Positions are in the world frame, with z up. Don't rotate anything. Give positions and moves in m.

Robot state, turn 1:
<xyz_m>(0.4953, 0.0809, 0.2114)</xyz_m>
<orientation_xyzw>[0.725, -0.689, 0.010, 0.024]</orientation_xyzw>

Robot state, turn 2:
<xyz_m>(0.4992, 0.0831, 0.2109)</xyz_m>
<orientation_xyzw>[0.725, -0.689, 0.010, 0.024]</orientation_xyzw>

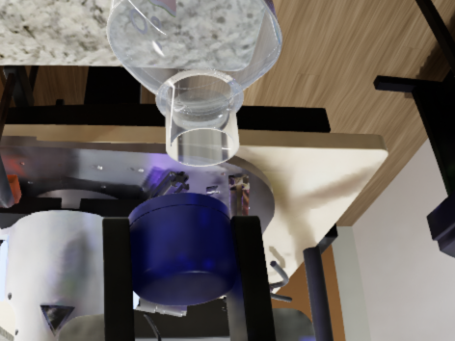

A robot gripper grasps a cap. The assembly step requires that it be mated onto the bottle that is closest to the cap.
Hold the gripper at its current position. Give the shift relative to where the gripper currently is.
(0.0000, 0.0000, 0.0000)
